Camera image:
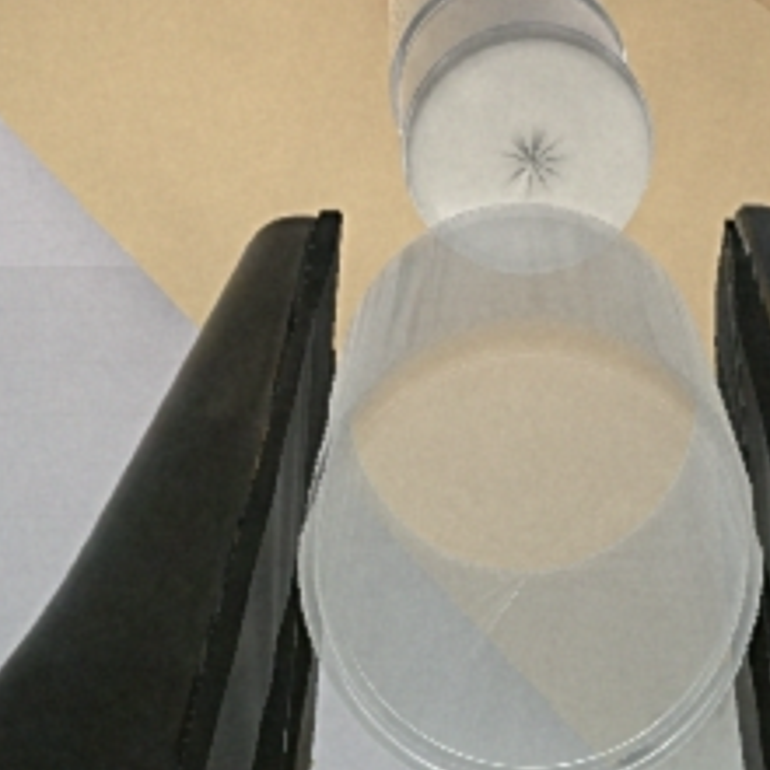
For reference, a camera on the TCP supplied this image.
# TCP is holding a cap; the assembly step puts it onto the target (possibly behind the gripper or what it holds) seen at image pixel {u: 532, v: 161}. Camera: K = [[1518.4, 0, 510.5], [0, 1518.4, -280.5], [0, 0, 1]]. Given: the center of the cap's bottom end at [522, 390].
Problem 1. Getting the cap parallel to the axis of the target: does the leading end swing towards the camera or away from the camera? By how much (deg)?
6.7° towards
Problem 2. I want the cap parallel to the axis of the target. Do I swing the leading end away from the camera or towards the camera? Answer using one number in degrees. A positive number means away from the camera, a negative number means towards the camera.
-6.7
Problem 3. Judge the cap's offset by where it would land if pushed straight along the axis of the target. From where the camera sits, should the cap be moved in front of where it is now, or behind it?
in front
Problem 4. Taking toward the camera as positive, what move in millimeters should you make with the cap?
5.1 mm
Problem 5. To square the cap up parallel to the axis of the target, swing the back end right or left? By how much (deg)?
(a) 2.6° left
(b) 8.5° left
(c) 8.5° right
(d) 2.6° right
d
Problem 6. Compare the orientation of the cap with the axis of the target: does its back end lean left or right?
Left
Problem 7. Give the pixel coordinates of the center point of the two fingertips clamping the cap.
[524, 291]
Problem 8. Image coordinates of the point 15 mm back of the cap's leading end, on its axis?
[527, 485]
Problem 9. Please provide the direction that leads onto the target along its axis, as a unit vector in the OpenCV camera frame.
[-0.08, -0.04, 1.00]
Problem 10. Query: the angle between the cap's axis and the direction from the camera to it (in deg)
20.5
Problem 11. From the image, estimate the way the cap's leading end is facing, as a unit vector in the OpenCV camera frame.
[-0.01, 0.06, 1.00]
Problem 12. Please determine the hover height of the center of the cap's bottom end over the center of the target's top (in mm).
29.8
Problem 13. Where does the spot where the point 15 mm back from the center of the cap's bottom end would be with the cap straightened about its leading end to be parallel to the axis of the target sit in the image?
[545, 510]
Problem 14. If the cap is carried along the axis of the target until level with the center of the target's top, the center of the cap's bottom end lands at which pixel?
[492, 229]
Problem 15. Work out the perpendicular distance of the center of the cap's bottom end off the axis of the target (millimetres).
7.0
